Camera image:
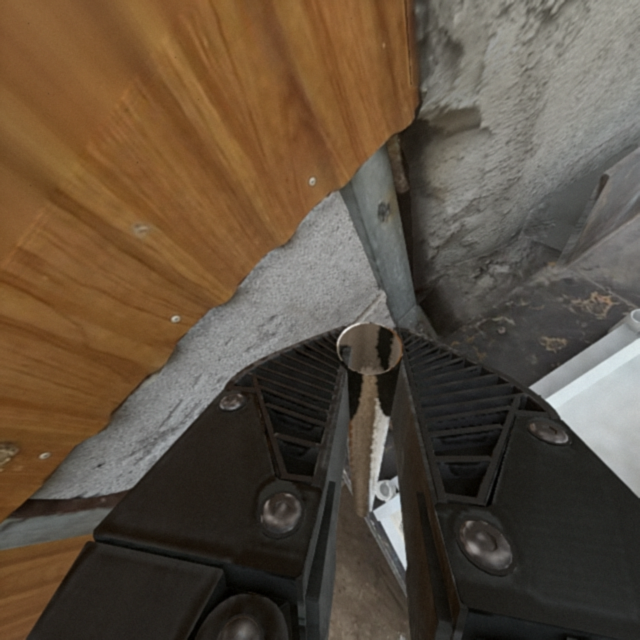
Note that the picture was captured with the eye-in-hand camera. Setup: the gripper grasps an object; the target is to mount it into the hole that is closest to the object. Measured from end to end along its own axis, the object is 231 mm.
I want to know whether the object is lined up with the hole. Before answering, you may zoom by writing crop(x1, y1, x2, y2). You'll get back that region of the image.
crop(310, 450, 410, 550)
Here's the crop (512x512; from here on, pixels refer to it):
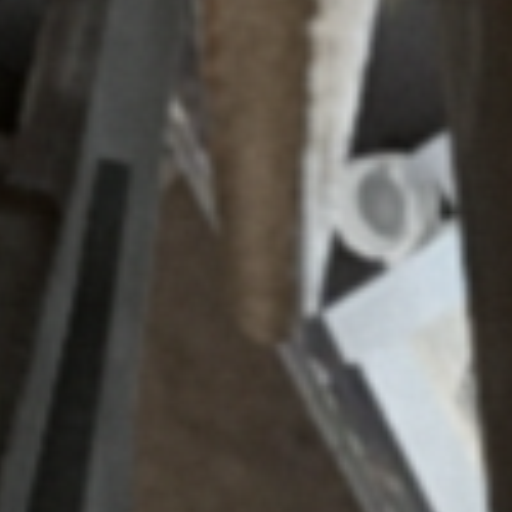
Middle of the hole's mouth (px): [372, 207]
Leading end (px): [270, 287]
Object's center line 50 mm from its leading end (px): [273, 229]
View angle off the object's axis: 8 degrees
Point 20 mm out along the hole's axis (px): [359, 211]
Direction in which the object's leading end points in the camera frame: [0.11, 0.66, 0.74]
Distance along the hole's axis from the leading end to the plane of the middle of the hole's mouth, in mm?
Unclear from nearly end-on: probably 101 to 143 mm. A side view would help.
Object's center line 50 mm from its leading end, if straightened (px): [196, 323]
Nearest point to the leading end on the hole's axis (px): [270, 242]
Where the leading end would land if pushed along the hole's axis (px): [373, 238]
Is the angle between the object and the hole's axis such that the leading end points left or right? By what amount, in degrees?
Left, 13 degrees
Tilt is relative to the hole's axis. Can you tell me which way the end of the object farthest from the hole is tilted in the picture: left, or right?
Right
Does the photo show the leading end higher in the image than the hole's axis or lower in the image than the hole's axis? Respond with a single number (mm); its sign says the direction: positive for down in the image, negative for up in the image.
6.3
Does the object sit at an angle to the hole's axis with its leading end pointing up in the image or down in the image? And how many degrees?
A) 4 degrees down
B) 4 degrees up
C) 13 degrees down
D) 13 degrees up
C
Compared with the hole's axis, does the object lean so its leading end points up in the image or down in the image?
Down
